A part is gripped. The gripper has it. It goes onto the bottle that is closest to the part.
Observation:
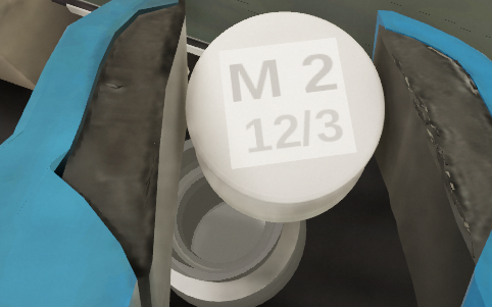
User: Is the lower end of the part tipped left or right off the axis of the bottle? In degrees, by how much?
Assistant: 0 degrees
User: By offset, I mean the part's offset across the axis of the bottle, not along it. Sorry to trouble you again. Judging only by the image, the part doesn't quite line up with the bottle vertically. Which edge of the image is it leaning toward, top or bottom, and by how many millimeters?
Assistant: Top, 15.4 mm
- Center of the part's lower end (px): (282, 133)
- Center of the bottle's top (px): (213, 204)
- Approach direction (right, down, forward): [-0.04, 0.36, 0.93]
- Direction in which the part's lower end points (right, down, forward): [-0.04, 0.35, 0.94]
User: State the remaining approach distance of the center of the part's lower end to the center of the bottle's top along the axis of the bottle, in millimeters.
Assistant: Can't tell exactly when looking along the axis: probably 1 to 17 mm. A side view would help.
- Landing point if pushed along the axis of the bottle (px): (281, 142)
